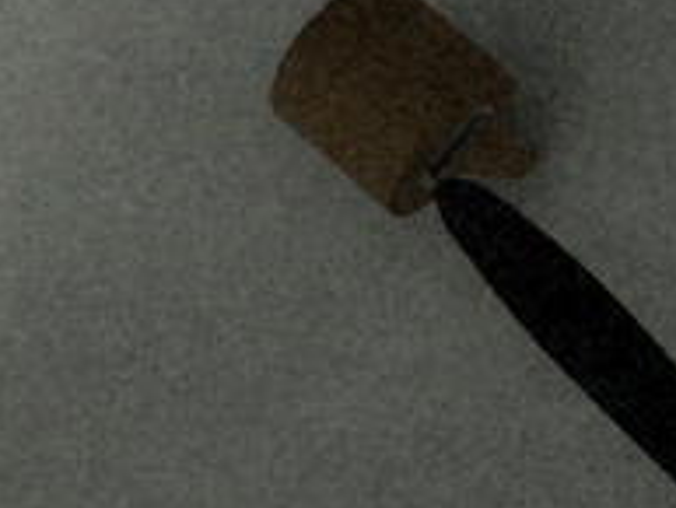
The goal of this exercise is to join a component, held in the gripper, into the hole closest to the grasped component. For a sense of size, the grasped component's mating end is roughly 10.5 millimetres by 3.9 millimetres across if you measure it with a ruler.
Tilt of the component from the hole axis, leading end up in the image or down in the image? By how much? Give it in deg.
up, 4 degrees

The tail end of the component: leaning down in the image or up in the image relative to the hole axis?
down

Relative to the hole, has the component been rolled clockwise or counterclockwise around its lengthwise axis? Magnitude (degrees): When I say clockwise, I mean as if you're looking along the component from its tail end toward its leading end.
counterclockwise, 18 degrees

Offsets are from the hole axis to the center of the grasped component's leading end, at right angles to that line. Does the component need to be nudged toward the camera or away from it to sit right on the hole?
Away from it

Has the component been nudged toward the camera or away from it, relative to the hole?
Toward it
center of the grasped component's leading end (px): (439, 183)
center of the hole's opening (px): (454, 146)
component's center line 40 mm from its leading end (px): (632, 376)
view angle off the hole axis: 72 degrees
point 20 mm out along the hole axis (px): (552, 230)
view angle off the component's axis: 73 degrees
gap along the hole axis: 3.5 mm
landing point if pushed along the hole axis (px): (422, 169)
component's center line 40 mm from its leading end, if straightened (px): (645, 362)
